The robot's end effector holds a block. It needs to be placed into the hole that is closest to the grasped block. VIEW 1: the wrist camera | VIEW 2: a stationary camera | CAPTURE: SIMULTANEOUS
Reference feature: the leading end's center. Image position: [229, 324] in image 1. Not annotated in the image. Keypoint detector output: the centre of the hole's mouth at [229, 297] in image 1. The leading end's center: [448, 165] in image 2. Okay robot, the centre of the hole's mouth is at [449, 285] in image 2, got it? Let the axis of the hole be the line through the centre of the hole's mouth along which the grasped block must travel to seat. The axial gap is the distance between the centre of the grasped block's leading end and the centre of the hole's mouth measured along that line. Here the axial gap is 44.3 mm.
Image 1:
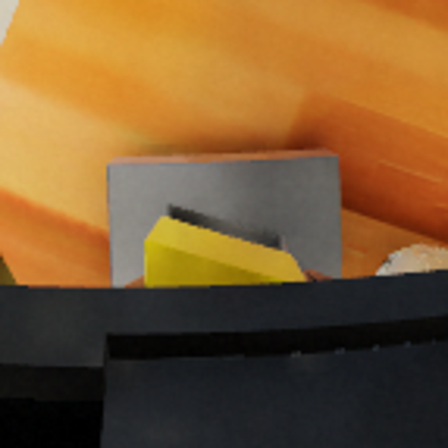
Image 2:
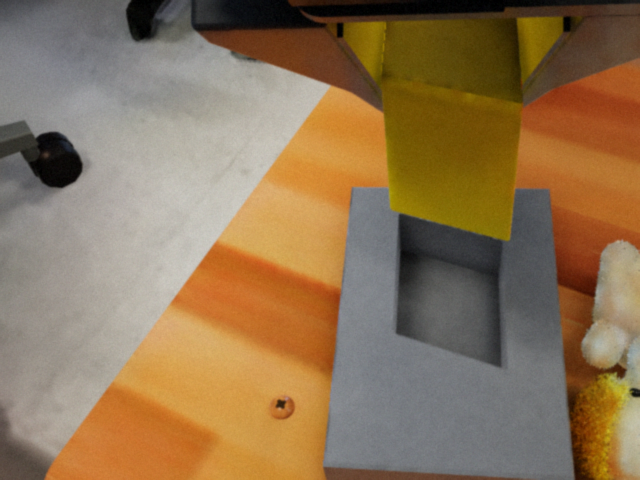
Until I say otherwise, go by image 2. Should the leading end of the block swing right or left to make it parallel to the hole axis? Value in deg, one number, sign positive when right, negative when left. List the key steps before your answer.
Leading end at [448, 165]
30 mm back along its center line: [449, 66]
If it were straight, that would be at [451, 71]
The difference has a component of 2.0 px left
At about 4.72 px/mm, that's 2.0 / 4.72 = 0.4 mm
Its tail end leans asin(0.4 / 30) = 1° that way, so its leading end points right
Final answer: -1

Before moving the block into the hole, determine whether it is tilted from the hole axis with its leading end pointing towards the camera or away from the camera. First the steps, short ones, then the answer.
Leading end at [448, 165]
30 mm back along its center line: [449, 66]
If it were straight, that would be at [451, 71]
The difference has a component of 4.9 px away from the camera
At about 3.16 px/mm, that's 4.9 / 3.16 = 1.6 mm
Its tail end leans asin(1.6 / 30) = 3° that way, so its leading end points towards the camera
Final answer: towards

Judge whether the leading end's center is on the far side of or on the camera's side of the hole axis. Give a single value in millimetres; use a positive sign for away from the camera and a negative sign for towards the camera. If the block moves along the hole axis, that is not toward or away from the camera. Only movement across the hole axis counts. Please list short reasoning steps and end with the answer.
Image 2: leading end at [448, 165], hole at [449, 285]
Image 1: leading end at [229, 324], hole at [229, 297]
Let g be the gap along the axis, d the offset away from image 2's camera, and s the offset to the right in image 2
s ≈ -1.1 mm
In image 2 it looks 29.0 mm out along the axis: 0.55 g + 0.83 d = 29.0
In image 1 it looks 5.7 mm out along the axis: 0.25 g - 0.97 d + 0.09 s = 5.7
Solving: g = 44.5 mm, d = 5.5 mm
Final answer: 5.5

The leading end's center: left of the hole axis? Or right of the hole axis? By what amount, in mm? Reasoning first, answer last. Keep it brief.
Leading end at [448, 165], hole at [449, 285]
Gap along the axis ≈ 44.3 mm
Pushed straight in, it lands at [445, 270]
Its miss has a component of 3.8 px left
Scale that way ≈ 3.56 px/mm
Offset = 3.8 / 3.56 = 1.1 mm
Final answer: left, 1.1 mm
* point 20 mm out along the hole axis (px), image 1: [231, 317]
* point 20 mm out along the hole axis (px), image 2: [450, 243]
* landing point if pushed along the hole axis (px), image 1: [224, 278]
